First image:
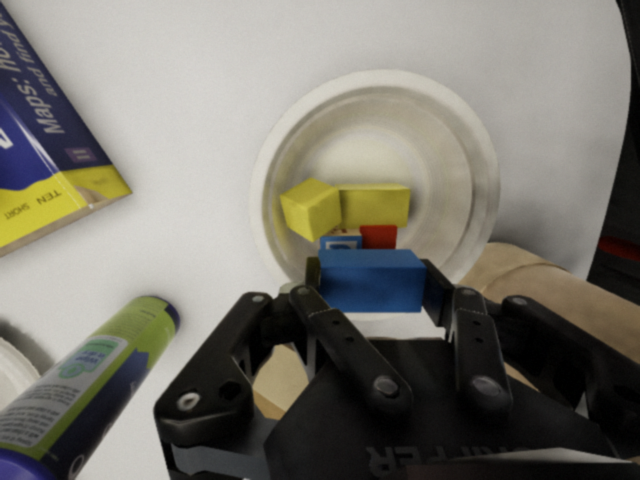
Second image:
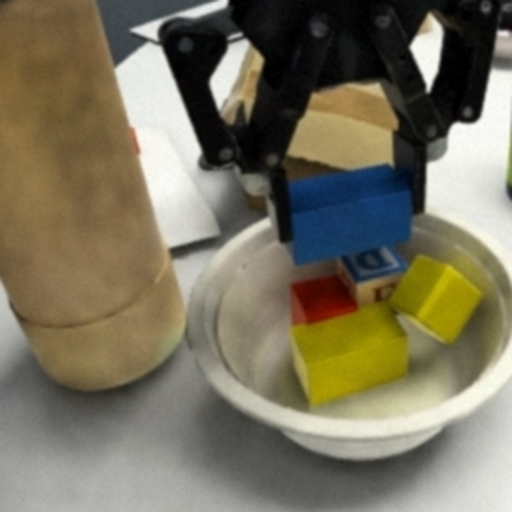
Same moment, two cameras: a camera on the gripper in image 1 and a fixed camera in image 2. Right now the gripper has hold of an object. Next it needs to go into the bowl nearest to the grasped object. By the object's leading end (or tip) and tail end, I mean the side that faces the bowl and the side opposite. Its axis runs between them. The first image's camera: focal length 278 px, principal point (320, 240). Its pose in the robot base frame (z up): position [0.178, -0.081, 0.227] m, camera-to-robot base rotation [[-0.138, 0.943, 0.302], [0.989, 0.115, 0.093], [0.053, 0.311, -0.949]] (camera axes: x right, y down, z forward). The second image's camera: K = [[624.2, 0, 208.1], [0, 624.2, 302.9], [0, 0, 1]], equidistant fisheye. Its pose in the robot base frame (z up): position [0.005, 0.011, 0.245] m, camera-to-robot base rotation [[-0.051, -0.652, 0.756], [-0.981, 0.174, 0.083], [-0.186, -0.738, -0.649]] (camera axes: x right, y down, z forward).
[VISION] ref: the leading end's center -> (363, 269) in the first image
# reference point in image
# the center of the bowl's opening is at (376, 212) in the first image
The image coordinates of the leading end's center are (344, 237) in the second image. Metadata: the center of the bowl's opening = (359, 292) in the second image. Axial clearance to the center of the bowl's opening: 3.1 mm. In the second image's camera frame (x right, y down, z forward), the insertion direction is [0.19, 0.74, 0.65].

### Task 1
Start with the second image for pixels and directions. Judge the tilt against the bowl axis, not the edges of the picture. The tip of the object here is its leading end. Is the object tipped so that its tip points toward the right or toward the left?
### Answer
Its tip points toward the left.

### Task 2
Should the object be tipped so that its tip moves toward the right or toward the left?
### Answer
Its tip should move toward the right.

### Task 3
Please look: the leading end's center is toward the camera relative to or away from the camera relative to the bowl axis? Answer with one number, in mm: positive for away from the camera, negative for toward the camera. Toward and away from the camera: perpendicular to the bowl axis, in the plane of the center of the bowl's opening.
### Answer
+36.6

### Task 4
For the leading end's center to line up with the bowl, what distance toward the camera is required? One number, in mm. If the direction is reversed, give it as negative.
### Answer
+36.6

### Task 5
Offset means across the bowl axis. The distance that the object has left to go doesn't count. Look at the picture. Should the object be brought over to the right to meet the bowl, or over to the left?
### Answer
right
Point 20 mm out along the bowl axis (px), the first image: (385, 220)
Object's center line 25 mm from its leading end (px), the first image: (370, 287)
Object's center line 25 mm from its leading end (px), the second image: (343, 193)
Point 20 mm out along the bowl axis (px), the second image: (357, 256)
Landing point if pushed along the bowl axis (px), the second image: (344, 242)
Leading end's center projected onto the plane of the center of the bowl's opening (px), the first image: (362, 267)
